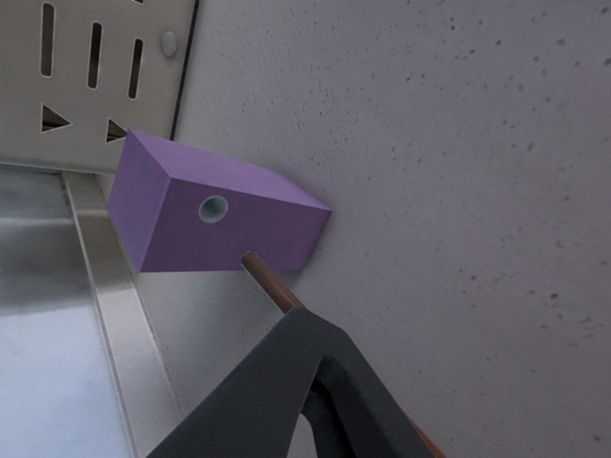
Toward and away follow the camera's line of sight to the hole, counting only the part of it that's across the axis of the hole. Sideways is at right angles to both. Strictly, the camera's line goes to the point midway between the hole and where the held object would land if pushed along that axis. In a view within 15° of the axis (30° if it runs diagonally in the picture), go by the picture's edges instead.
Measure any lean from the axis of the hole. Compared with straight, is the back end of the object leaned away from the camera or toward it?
Away from the camera
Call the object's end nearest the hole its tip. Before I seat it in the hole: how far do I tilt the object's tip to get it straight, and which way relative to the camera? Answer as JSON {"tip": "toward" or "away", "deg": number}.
{"tip": "away", "deg": 14}
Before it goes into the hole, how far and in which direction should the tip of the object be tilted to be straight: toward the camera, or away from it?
14° away from the camera
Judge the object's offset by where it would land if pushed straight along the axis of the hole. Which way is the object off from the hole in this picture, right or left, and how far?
Left, 2.1 mm
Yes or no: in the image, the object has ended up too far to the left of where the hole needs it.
Yes
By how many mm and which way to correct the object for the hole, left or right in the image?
2.1 mm right
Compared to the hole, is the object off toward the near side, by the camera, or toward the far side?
Toward the near side, 2.3 mm.
